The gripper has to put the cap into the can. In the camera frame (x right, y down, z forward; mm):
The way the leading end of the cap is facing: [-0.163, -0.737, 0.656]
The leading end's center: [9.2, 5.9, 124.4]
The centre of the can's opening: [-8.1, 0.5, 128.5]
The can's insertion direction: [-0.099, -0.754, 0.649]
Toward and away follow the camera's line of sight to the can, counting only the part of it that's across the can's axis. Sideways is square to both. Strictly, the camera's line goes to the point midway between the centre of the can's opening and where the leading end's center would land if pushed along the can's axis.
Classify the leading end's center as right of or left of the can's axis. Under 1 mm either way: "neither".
Right

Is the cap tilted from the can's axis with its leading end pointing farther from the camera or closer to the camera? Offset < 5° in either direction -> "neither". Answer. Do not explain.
neither

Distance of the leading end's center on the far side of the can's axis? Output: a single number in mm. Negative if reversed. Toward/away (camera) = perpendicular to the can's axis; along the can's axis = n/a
1.8

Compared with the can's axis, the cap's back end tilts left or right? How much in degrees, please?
4° right
